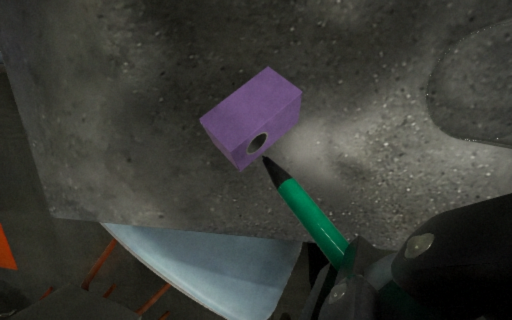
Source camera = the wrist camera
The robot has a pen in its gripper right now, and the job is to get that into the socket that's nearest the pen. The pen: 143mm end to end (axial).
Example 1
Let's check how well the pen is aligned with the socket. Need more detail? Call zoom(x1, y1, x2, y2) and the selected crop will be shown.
zoom(220, 100, 320, 200)
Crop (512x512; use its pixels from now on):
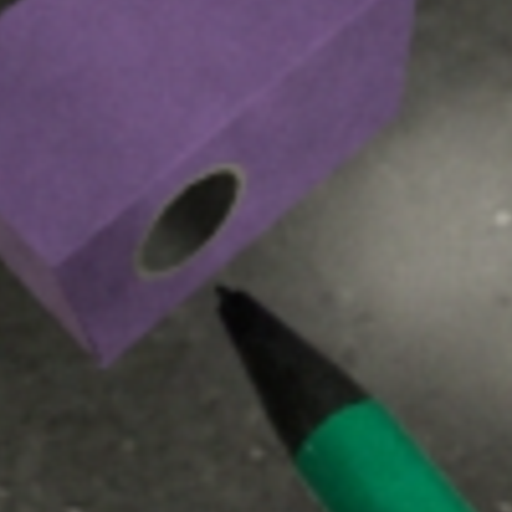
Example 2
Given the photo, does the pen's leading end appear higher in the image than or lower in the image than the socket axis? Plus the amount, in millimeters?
lower, 2.9 mm
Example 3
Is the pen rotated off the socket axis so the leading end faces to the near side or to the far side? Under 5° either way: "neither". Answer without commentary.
far side
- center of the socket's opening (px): [190, 222]
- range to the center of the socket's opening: 12.2 cm
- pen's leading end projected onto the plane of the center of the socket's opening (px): [171, 240]
